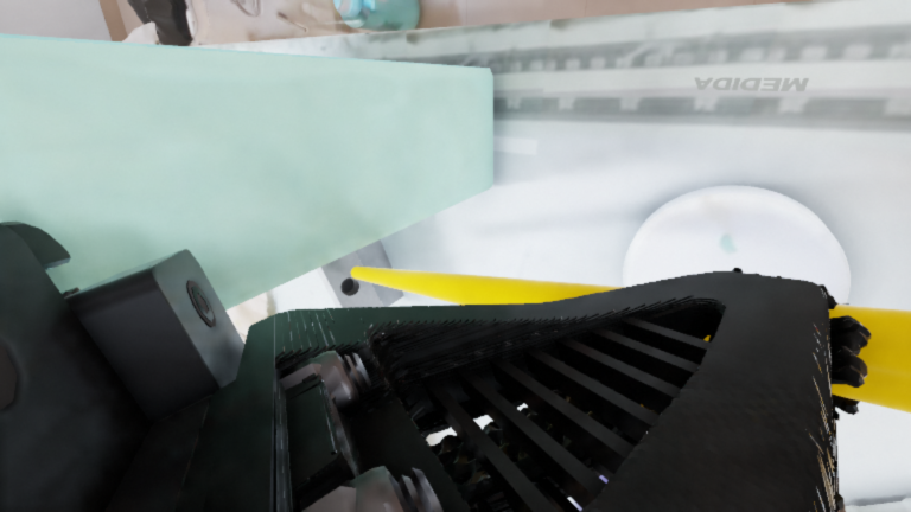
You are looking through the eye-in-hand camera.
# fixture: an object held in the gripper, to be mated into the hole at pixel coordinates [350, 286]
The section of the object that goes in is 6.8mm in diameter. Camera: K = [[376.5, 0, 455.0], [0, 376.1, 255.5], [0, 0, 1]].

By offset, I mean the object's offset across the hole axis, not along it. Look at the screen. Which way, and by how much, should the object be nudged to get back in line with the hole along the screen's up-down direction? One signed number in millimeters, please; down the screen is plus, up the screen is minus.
+9 mm
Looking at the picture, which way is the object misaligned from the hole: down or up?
Up
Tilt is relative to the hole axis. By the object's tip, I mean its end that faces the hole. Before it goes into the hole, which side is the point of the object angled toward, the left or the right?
It's angled toward the left.
